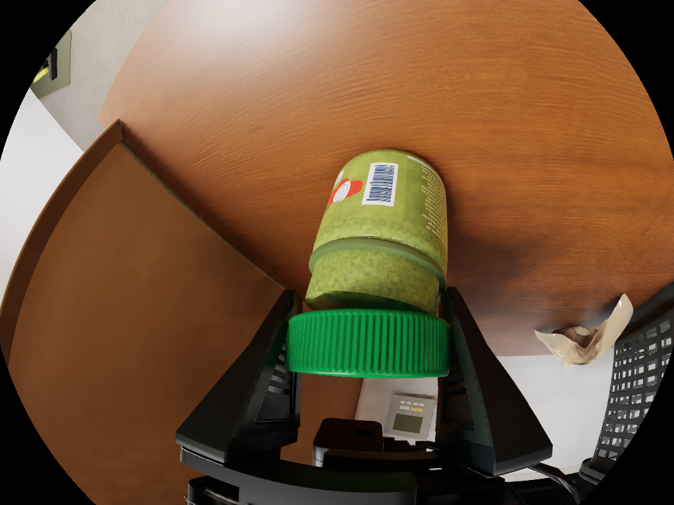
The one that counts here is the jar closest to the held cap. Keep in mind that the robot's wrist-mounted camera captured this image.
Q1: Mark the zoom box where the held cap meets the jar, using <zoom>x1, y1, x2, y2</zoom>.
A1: <zoom>230, 200, 490, 460</zoom>
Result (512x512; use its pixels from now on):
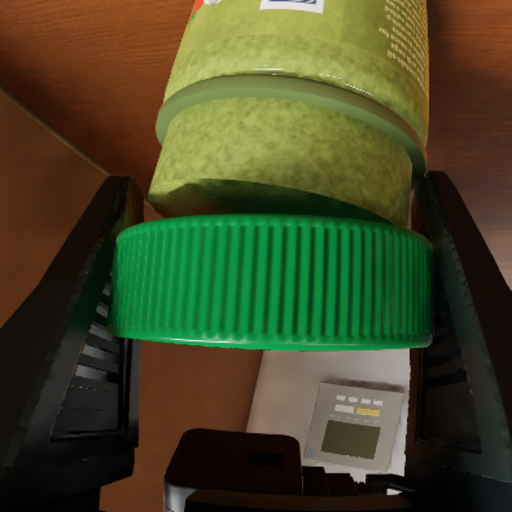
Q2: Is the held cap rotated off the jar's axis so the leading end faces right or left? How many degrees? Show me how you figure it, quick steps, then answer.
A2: Leading end at (273, 257)
20 mm back along its center line: (269, 349)
If it were straight, that would be at (253, 347)
The difference has a component of 15.1 px right
At about 4.86 px/mm, that's 15.1 / 4.86 = 3.1 mm
Its back end leans asin(3.1 / 20) = 9° that way, so its leading end points left
Answer: 9° left
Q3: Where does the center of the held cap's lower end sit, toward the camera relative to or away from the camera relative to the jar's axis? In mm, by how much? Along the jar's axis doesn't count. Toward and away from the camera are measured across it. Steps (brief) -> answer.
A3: Leading end at (273, 257), jar at (273, 230)
Gap along the axis ≈ 7.0 mm
Pushed straight on, it lands at (279, 227)
Its miss has a component of 4.9 px toward the camera
Scale that way ≈ 1.16 px/mm
Offset = 4.9 / 1.16 = 4.2 mm
Answer: 4.2 mm toward
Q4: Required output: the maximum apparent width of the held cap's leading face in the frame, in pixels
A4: 315
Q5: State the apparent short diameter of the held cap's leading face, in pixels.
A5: 67
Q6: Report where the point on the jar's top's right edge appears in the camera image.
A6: (401, 251)
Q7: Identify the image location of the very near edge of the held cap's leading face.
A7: (283, 213)
